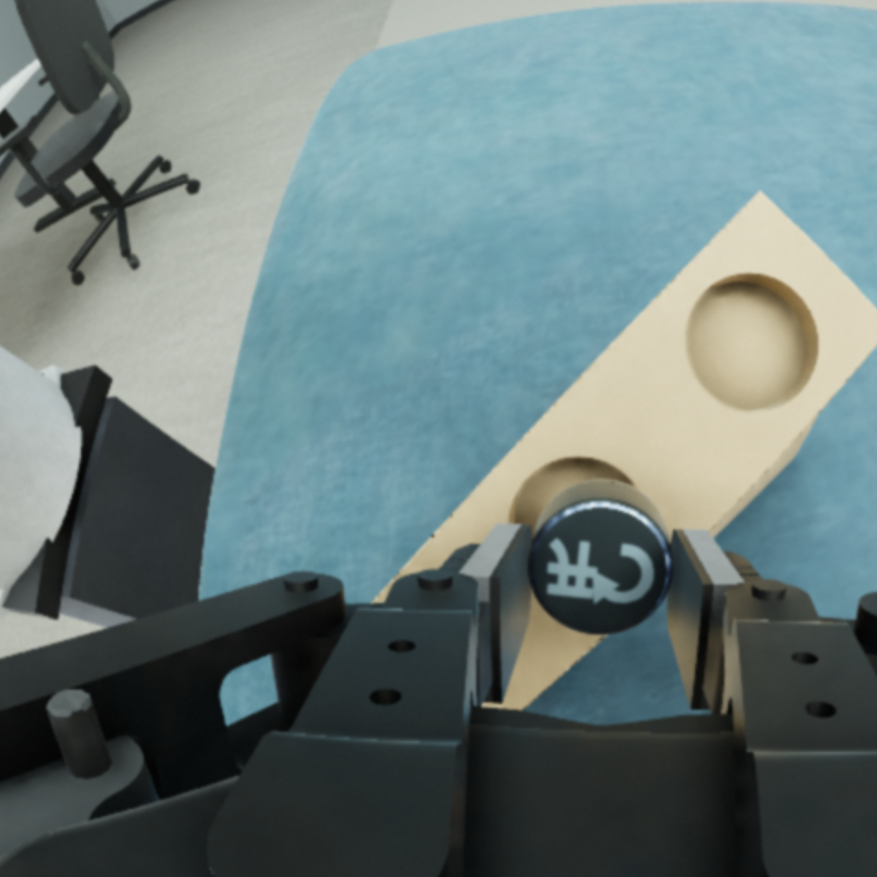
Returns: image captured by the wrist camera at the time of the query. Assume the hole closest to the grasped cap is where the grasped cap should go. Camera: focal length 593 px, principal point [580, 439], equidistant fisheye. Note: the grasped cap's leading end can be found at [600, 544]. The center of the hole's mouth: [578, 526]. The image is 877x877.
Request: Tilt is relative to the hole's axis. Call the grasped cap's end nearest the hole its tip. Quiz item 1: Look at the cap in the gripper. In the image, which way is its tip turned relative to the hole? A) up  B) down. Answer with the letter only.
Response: A
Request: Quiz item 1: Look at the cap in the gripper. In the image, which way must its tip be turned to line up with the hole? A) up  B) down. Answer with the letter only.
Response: B
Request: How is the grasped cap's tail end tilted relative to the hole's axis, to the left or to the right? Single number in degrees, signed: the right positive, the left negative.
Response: -1
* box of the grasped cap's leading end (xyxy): [534, 478, 668, 606]
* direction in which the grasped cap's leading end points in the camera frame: [0.04, -0.11, 0.99]
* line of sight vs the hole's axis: 12°
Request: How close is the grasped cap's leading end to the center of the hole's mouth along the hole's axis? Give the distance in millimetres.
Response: Unclear from nearly end-on: about 14 to 31 mm. A look from the side would help.
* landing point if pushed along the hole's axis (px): [600, 527]
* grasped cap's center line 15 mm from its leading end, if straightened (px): [601, 561]
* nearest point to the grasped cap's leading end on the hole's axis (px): [575, 543]
